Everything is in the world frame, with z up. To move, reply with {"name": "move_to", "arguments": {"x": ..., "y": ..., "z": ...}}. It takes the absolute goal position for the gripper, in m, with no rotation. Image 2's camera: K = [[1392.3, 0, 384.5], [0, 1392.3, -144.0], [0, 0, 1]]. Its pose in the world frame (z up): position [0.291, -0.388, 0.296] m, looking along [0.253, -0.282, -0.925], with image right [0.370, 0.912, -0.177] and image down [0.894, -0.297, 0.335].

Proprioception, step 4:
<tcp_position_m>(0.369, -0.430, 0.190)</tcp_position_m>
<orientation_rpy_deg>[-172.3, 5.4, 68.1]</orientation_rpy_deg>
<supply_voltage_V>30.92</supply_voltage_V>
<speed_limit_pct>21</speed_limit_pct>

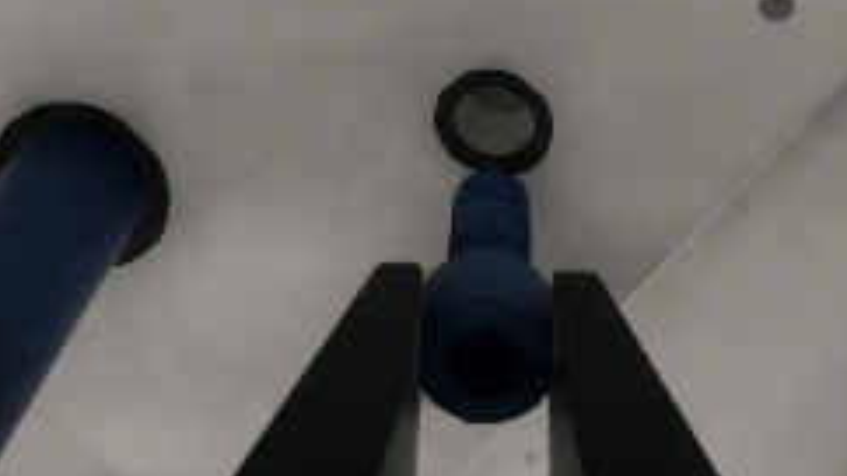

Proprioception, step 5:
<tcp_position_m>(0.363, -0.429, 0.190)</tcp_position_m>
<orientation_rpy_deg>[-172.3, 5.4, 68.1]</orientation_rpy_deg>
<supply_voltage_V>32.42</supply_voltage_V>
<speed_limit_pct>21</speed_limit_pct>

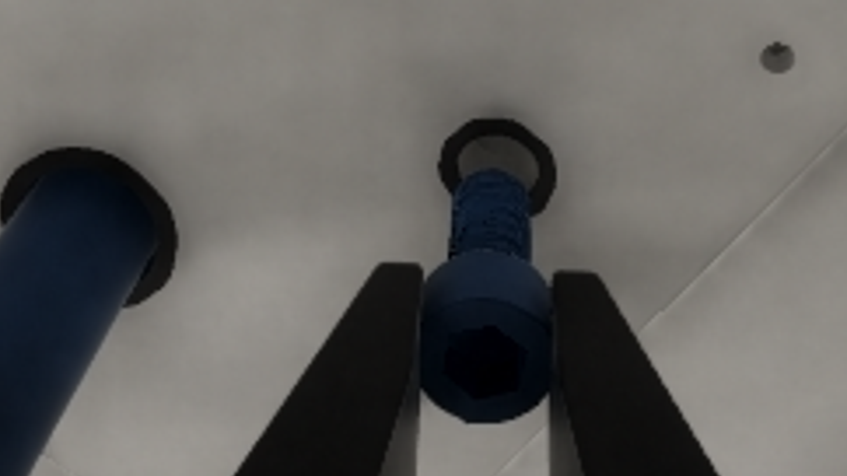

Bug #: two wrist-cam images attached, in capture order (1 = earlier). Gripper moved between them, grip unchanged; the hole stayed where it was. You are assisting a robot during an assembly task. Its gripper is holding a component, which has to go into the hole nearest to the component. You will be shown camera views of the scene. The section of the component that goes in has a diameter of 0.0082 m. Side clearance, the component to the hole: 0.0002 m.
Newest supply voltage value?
32.42 V
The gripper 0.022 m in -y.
{"name": "move_to", "arguments": {"x": 0.363, "y": -0.451, "z": 0.190}}
